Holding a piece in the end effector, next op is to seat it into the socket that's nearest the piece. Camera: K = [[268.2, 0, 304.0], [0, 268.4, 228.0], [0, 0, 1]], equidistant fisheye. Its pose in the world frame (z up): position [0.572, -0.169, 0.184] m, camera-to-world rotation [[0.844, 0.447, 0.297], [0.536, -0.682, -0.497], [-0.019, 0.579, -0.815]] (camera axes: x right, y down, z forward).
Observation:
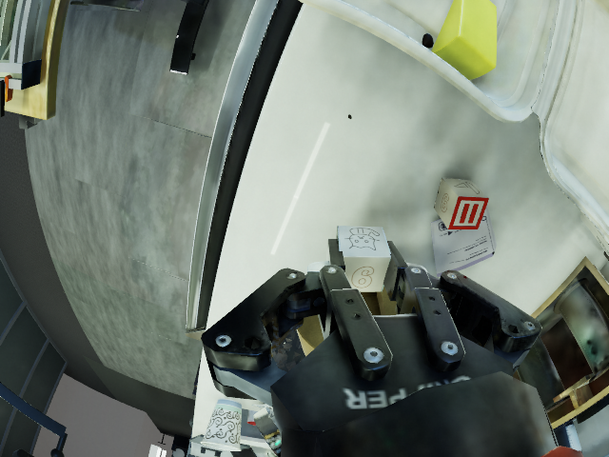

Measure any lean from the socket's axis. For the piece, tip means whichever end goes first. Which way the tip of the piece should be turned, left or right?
It should be turned to the right.
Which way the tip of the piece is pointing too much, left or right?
It points too much to the left.
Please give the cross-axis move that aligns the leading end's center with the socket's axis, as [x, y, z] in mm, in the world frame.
[0.7, 0.6, 2.6]
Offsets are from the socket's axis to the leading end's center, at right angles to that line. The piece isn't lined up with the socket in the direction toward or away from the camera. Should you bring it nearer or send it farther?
Nearer
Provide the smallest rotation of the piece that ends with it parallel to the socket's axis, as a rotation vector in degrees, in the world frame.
[0, 0, 8]
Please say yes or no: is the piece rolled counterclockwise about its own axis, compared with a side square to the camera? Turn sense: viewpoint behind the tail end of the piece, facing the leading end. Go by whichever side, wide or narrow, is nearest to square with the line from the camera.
Yes
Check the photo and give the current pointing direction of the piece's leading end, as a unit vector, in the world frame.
[0.54, -0.84, 0.00]
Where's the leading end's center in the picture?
(357, 275)
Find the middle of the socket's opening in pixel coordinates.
(359, 300)
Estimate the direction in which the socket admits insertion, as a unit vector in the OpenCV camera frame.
[0.14, 0.81, 0.57]
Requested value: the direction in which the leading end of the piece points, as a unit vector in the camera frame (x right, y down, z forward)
[0.00, 0.82, 0.58]
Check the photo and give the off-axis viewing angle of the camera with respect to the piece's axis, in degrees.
46
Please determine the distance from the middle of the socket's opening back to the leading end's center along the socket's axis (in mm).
24
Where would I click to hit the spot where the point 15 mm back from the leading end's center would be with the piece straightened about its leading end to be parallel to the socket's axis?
(356, 258)
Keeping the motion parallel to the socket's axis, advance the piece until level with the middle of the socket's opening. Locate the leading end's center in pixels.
(357, 298)
